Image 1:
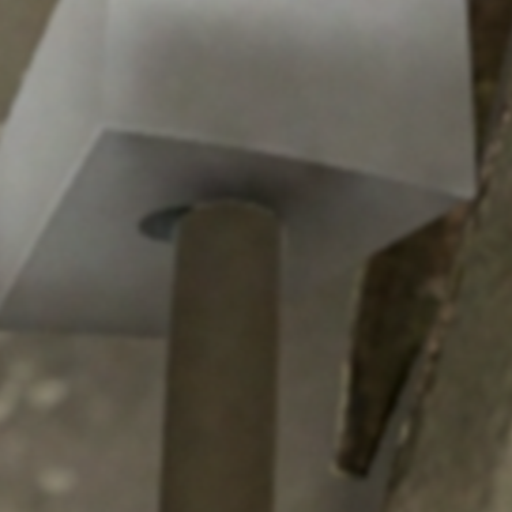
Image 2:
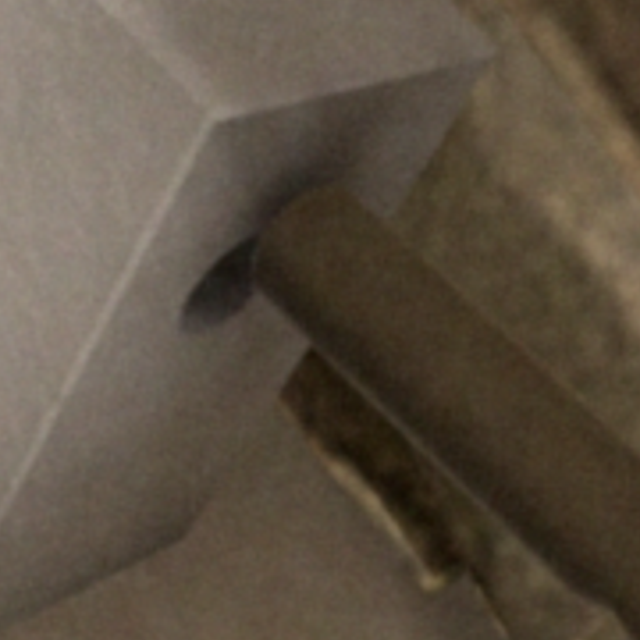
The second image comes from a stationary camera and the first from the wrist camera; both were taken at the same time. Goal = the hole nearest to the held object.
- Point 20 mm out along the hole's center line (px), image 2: (410, 466)
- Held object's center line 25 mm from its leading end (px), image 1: (218, 461)
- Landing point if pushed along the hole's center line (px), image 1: (230, 205)
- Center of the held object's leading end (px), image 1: (230, 223)
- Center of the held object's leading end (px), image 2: (297, 235)
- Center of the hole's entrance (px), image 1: (193, 226)
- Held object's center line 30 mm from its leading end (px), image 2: (582, 502)
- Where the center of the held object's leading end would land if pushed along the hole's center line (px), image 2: (280, 218)
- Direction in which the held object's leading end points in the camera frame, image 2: [-0.67, -0.67, 0.32]
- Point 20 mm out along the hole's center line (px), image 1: (191, 409)

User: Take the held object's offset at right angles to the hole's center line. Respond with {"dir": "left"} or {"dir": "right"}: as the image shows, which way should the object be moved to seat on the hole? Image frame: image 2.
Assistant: {"dir": "left"}

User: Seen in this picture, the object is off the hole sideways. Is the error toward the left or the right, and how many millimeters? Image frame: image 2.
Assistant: Toward the right, 5.9 mm

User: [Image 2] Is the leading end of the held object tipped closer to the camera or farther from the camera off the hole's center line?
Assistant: Farther

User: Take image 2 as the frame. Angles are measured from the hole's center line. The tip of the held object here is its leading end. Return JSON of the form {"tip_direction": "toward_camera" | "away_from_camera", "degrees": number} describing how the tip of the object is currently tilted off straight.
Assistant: {"tip_direction": "away_from_camera", "degrees": 7}
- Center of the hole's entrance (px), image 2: (233, 282)

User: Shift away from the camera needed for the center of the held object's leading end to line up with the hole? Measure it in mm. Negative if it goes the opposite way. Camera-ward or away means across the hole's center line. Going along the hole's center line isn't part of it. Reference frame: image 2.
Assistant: 2.6

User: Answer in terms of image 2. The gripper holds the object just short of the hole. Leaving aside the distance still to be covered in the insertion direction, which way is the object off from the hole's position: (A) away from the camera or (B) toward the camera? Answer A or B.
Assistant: B

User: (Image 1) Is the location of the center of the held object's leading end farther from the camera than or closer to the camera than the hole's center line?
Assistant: Closer
